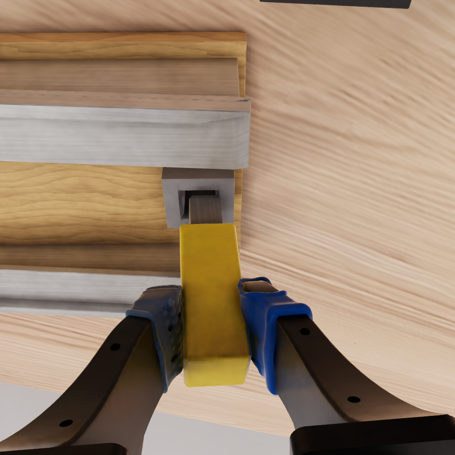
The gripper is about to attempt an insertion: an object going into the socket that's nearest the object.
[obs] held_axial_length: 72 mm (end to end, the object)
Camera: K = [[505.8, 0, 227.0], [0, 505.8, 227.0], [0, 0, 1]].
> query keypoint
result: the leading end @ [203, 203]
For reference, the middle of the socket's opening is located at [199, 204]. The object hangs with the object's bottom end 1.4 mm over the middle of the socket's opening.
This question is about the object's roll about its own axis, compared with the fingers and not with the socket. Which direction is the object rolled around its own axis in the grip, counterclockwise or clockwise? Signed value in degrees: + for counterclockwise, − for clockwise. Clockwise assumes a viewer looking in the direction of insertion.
-6
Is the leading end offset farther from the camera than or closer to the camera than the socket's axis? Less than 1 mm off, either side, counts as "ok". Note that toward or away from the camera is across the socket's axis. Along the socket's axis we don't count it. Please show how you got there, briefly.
Leading end at [203, 203], socket at [199, 204]
Gap along the axis ≈ 1.4 mm
Pushed straight in, it lands at [203, 201]
Its miss has a component of 3.8 px closer to the camera
Scale that way ≈ 1.77 px/mm
Offset = 3.8 / 1.77 = 2.1 mm
Answer: closer
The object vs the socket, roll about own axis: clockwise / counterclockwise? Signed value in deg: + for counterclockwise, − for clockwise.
-4
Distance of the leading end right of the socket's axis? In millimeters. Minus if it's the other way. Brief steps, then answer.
Leading end at [203, 203], socket at [199, 204]
Gap along the axis ≈ 1.4 mm
Pushed straight in, it lands at [203, 201]
Its miss has a component of 4.6 px right
Scale that way ≈ 2.5 px/mm
Offset = 4.6 / 2.5 = 1.8 mm
Answer: 1.8
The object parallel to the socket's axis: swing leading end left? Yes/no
no
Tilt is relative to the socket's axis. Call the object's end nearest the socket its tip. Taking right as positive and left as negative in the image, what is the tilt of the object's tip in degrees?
-4°
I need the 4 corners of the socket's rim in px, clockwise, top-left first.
[179, 191], [217, 190], [218, 217], [181, 217]
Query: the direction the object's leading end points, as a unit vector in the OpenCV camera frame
[-0.09, -0.75, 0.66]
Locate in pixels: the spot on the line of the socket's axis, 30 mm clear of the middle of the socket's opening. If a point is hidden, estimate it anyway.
[197, 263]
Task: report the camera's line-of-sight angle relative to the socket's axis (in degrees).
45°
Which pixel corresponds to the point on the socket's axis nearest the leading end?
[199, 207]
